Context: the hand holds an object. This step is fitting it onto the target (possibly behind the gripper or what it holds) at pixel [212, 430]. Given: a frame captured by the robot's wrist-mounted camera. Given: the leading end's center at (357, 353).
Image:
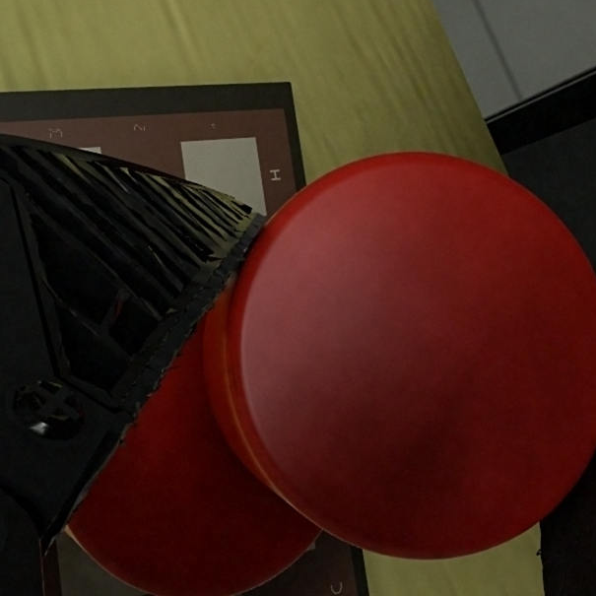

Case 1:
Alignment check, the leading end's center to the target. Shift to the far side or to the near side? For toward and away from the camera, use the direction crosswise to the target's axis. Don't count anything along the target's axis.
near side

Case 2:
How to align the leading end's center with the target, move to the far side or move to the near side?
near side

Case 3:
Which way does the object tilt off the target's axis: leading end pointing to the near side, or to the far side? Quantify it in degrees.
far side, 12°

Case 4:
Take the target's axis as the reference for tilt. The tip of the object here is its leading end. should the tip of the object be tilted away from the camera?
no

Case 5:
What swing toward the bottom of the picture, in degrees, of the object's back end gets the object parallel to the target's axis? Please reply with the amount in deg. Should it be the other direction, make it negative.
-1

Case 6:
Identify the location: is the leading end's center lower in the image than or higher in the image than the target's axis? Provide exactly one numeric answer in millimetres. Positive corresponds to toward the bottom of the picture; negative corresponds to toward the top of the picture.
-13.3

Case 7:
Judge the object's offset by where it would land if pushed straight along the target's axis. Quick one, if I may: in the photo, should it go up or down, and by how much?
Down, 13.3 mm

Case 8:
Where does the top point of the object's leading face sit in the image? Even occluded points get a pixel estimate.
(357, 200)

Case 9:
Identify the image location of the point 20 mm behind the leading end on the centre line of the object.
(392, 350)

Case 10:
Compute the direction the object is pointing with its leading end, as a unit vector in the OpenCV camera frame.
[-0.17, 0.17, 0.97]

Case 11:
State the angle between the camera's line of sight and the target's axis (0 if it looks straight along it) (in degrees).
18°

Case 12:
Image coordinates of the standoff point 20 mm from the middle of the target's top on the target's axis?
(255, 436)

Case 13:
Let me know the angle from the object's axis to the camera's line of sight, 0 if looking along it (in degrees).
16°

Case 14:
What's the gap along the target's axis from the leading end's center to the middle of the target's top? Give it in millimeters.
6.6 mm

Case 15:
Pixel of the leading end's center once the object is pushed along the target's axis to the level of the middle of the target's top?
(340, 354)
